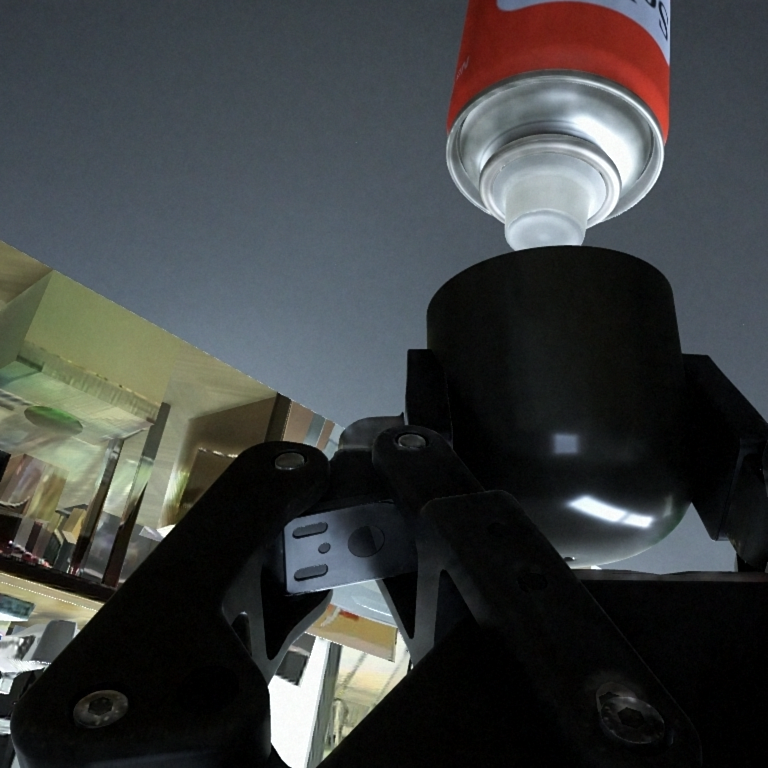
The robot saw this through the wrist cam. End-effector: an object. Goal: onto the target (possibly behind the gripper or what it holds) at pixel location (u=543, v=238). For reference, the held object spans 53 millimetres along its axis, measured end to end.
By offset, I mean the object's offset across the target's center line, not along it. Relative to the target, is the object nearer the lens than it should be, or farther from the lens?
Farther
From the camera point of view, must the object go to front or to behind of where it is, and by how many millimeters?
To front, 3.0 mm
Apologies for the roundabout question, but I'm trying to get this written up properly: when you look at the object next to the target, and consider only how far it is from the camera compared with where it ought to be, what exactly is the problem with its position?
It's too far from the camera
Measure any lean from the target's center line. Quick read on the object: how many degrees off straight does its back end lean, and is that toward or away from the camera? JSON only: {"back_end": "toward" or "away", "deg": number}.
{"back_end": "away", "deg": 2.5}
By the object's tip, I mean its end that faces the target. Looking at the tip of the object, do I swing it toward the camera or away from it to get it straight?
Away
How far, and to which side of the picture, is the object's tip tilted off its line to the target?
8.4° to the left
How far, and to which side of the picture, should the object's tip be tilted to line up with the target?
8.4° to the right
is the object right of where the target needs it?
yes
